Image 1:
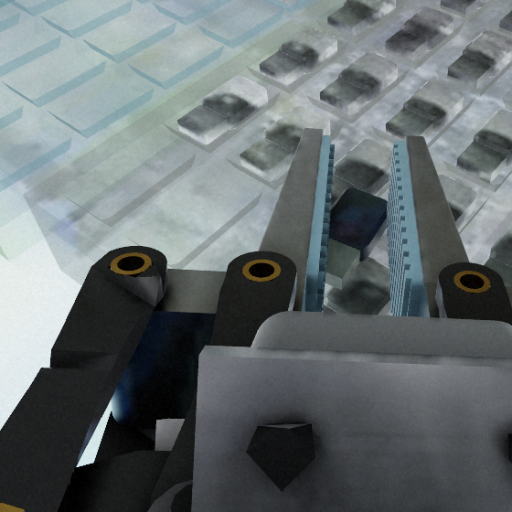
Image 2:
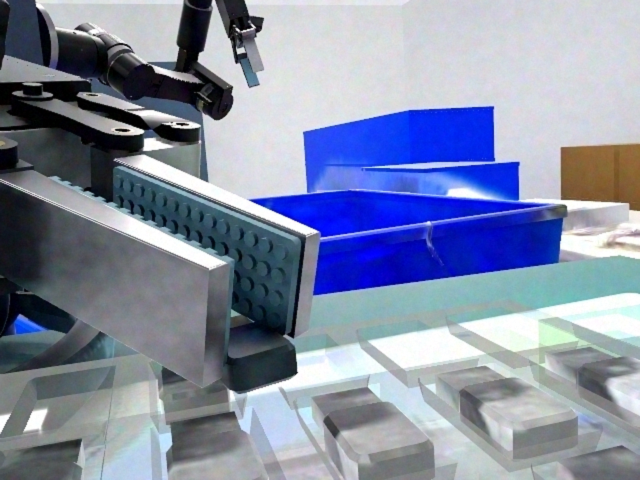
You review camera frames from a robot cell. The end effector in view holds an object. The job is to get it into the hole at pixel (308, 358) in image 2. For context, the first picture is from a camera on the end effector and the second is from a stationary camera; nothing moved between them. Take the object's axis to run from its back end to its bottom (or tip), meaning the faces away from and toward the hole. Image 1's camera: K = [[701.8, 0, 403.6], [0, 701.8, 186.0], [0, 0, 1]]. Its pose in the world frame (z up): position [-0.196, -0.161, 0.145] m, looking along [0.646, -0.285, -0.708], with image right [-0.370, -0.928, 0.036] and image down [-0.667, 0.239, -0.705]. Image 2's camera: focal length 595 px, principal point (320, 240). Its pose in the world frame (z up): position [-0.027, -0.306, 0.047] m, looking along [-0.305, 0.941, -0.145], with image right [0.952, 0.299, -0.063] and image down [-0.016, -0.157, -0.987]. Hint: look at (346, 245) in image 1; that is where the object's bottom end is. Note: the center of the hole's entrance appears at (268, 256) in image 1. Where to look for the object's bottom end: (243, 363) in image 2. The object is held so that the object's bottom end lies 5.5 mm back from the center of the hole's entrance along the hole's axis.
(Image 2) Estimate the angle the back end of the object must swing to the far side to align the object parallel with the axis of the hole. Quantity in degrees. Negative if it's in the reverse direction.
3
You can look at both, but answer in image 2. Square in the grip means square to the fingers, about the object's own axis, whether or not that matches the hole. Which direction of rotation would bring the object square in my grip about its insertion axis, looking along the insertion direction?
Counterclockwise
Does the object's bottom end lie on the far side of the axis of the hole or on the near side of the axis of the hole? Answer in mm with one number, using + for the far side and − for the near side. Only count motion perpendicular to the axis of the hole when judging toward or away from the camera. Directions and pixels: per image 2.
-14.7
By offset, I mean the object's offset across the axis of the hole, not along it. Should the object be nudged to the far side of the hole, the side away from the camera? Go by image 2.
Yes
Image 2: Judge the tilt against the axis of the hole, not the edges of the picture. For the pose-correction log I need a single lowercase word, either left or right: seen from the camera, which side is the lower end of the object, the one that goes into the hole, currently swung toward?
right
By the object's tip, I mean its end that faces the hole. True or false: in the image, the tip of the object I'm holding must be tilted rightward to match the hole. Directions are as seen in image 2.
False
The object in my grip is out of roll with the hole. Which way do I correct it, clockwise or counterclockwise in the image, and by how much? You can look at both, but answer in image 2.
Clockwise, by 11°.
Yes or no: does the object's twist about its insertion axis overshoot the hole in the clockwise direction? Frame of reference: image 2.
No
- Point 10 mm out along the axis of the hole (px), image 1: (264, 231)
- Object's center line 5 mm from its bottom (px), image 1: (346, 232)
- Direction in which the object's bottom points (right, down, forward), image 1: [-0.10, 0.71, 0.69]
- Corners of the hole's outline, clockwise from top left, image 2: (255, 344), (326, 333), (373, 376), (285, 392)
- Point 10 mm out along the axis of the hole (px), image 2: (306, 318)
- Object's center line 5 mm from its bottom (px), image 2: (240, 341)
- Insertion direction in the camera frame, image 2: [0.06, 0.99, 0.14]
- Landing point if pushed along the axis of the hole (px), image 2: (245, 388)
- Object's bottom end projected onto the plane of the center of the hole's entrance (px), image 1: (346, 258)
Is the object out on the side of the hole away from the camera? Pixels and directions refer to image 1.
No
